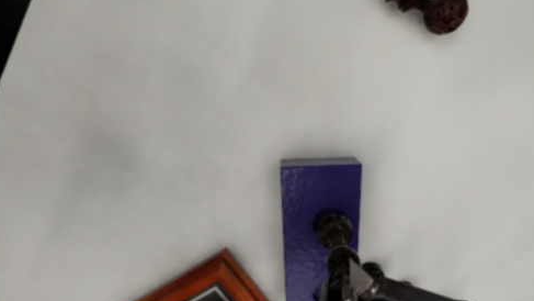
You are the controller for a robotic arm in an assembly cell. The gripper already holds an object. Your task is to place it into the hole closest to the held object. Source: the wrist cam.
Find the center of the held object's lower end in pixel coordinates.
x=333, y=228
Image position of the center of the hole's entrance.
x=330, y=223
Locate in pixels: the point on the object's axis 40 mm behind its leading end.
x=340, y=258
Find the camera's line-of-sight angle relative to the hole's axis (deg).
28°
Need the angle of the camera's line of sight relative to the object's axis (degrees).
32°
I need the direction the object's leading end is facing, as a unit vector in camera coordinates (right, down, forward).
[-0.03, -0.37, 0.93]
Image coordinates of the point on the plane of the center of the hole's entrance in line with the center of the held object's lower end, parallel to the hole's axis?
x=332, y=224
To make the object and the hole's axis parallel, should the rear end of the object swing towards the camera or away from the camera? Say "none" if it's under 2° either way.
Towards
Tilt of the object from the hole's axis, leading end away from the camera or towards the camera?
Towards
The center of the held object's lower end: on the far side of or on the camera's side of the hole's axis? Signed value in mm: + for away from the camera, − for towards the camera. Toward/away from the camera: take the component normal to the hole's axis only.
1.2
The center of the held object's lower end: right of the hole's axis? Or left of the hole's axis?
Right
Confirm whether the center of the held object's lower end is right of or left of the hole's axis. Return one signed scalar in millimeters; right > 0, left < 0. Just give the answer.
1.5
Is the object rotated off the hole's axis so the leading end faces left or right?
Right
